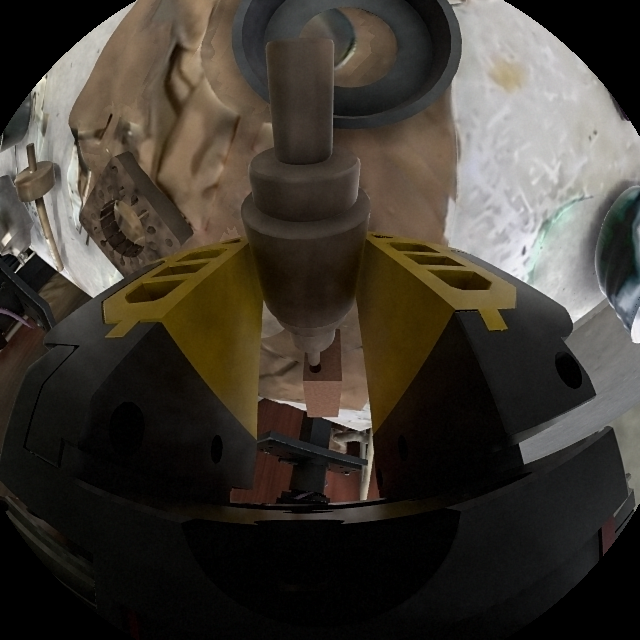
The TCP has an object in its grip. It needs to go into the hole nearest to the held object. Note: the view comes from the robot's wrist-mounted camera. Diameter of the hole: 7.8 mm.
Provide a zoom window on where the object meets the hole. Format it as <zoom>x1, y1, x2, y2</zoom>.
<zoom>260, 300, 360, 400</zoom>
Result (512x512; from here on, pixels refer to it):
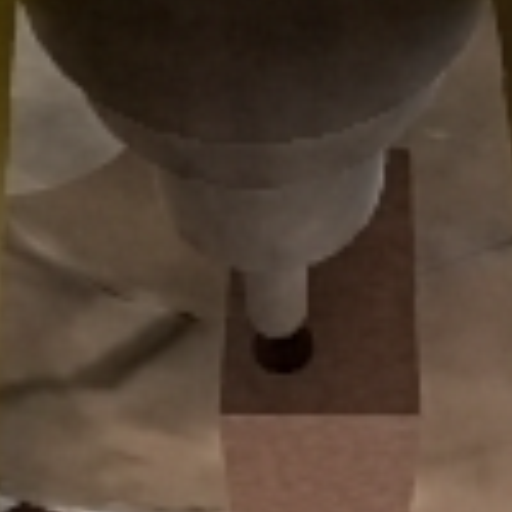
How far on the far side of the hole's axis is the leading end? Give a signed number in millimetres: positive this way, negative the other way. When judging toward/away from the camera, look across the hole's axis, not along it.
1.5
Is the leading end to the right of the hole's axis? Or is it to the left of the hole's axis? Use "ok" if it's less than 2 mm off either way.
ok
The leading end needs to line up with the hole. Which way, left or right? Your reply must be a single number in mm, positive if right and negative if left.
0.5
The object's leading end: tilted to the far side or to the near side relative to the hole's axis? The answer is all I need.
far side
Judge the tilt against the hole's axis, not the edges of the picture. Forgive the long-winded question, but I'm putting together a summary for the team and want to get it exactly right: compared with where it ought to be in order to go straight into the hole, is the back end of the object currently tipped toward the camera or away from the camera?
Toward
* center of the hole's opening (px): [283, 346]
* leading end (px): [277, 311]
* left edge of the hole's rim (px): [250, 348]
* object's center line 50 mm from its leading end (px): [263, 65]
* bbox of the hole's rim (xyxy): [250, 320, 315, 373]
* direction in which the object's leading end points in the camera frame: [0.00, 0.55, 0.84]
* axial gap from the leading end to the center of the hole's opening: 5.2 mm
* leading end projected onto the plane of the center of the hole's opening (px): [278, 336]
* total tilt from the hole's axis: 11°
